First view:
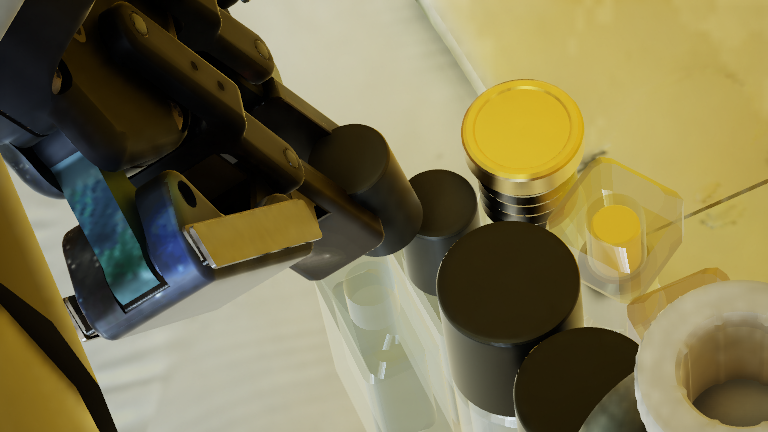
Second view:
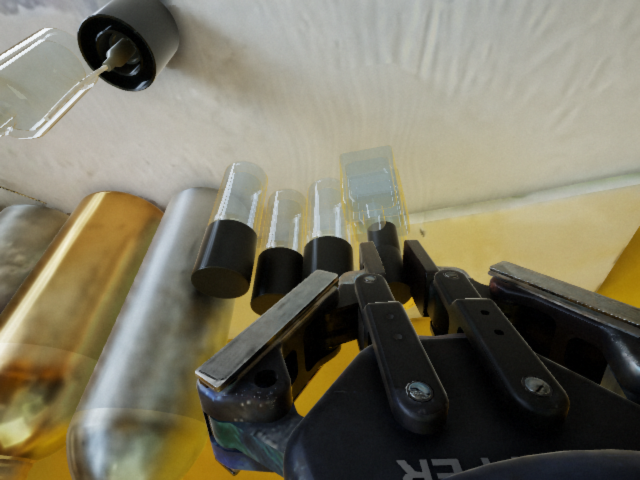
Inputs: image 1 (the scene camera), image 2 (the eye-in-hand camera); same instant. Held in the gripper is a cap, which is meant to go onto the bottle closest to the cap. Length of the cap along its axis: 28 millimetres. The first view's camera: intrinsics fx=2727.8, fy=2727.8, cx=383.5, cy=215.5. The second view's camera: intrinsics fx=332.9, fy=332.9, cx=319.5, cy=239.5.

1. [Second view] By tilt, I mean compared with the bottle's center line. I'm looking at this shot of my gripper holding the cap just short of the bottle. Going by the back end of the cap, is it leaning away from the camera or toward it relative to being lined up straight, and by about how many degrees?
Toward the camera, 10°

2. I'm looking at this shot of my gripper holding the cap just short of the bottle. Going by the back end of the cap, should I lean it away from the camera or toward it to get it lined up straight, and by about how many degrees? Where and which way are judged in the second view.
Away from the camera, 10°

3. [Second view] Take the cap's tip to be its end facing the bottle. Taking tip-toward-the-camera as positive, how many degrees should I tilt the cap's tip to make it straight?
10 degrees

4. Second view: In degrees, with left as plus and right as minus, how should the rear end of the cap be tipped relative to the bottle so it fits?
+4°

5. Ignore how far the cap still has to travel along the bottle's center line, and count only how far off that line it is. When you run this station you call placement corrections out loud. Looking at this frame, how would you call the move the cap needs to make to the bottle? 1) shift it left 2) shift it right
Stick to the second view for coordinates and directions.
1

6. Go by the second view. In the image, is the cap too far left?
No

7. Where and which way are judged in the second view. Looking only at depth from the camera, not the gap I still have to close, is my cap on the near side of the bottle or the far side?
It's on the far side.

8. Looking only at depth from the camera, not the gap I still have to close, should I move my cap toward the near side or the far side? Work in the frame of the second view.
Toward the near side.
